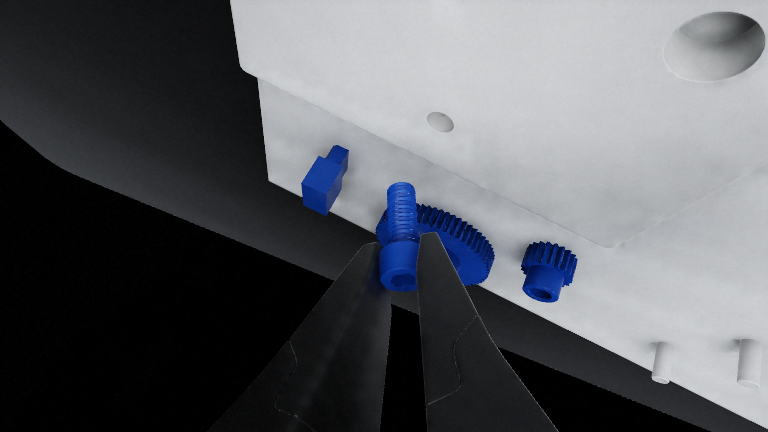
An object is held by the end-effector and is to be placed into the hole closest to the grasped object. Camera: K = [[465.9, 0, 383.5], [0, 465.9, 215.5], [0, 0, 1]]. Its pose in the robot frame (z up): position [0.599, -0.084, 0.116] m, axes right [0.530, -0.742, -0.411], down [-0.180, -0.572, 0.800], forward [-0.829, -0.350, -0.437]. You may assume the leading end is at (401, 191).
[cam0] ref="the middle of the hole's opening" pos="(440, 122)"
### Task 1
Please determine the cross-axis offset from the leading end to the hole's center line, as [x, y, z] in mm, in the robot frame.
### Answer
[-4.0, -3.0, 0.0]
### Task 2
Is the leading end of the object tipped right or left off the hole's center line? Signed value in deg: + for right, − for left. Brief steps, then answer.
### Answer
Leading end at (401, 191)
20 mm back along its center line: (403, 252)
If it were straight, that would be at (371, 250)
The difference has a component of 29.8 px right
At about 3.85 px/mm, that's 29.8 / 3.85 = 7.7 mm
Its rear end leans asin(7.7 / 20) = 23° that way, so its leading end points left
Final answer: -23
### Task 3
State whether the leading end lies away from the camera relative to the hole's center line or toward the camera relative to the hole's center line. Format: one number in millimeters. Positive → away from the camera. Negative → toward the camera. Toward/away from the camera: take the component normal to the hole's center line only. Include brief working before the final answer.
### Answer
Leading end at (401, 191), hole at (440, 122)
Gap along the axis ≈ 31.6 mm
Pushed straight in, it lands at (441, 112)
Its miss has a component of 10.1 px toward the camera
Scale that way ≈ 2.08 px/mm
Offset = 10.1 / 2.08 = 4.9 mm
Final answer: -4.9
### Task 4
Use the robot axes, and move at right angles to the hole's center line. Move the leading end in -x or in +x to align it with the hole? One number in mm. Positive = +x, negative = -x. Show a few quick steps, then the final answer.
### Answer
Move right ≈ 1.2 mm, along [0.40, -0.92, 0.00]
Move away from the camera ≈ 4.9 mm, along [-0.92, -0.40, 0.00]
x: 1.2 × 0.4 + 4.9 × -0.92 = -4.0 mm
Final answer: -4.0
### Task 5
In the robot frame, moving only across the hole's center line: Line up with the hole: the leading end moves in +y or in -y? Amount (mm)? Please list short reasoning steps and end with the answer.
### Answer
Move right ≈ 1.2 mm, along [0.40, -0.92, 0.00]
Move away from the camera ≈ 4.9 mm, along [-0.92, -0.40, 0.00]
y: 1.2 × -0.92 + 4.9 × -0.4 = -3.1 mm
Final answer: -y, 3.1 mm
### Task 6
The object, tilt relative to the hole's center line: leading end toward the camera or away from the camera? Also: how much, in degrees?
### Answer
Away, 12°
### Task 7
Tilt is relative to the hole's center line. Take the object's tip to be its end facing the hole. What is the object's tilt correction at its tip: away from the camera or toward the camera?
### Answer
The tip needs 12° toward the camera.
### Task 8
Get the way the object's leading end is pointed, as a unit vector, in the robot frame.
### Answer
[-0.34, 0.28, -0.90]
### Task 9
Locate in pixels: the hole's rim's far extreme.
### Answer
(435, 130)
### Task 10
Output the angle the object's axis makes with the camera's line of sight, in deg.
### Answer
52°
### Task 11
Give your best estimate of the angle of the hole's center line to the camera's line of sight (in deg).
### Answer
51°
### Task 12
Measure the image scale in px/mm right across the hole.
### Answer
3.1
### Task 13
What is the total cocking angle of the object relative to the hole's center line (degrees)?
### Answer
26°
